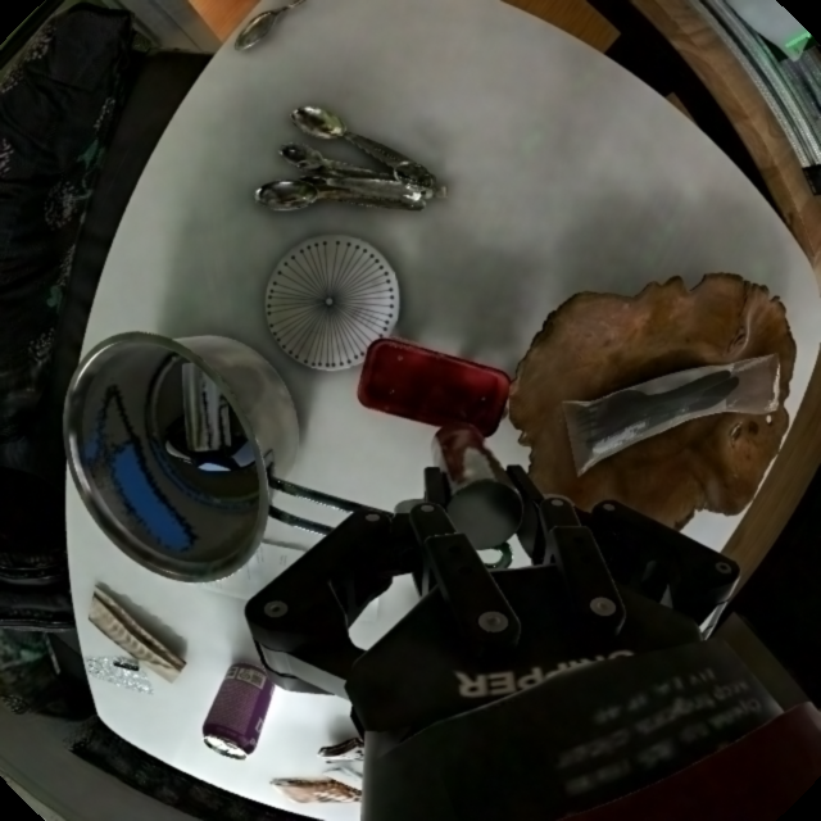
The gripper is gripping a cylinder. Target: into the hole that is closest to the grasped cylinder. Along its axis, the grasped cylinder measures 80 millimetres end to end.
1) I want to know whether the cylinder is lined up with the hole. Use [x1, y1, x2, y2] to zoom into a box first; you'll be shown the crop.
[300, 290, 610, 600]
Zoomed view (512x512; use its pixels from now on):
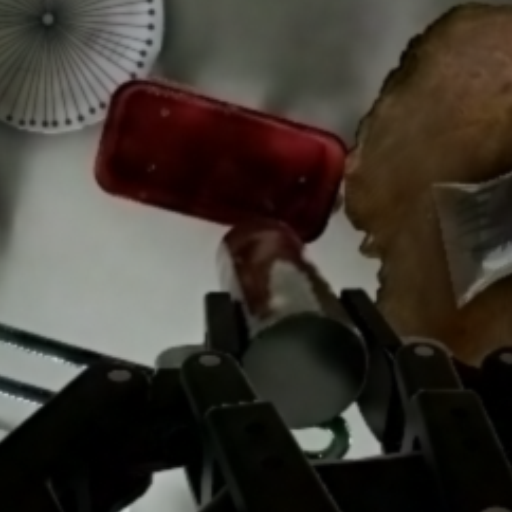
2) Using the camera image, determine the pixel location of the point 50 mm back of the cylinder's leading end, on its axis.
[283, 320]
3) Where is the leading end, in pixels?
[260, 260]
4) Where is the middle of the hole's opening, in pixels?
[222, 164]
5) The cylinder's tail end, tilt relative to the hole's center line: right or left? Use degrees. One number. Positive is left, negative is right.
-1
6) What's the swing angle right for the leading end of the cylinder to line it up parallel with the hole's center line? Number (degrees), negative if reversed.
1
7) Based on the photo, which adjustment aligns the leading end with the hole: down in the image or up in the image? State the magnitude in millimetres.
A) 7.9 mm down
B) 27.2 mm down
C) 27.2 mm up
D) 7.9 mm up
C
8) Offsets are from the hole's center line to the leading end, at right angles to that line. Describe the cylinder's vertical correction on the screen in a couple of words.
Move it up
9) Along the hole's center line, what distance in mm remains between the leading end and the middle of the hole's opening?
Unclear when looking along the axis: roughly 14 to 40 mm. A side view would settle it.
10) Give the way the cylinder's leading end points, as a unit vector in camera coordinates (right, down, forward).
[-0.01, -0.24, 0.97]
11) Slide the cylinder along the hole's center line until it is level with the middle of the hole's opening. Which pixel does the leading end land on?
[249, 230]
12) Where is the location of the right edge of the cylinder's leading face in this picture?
[305, 260]
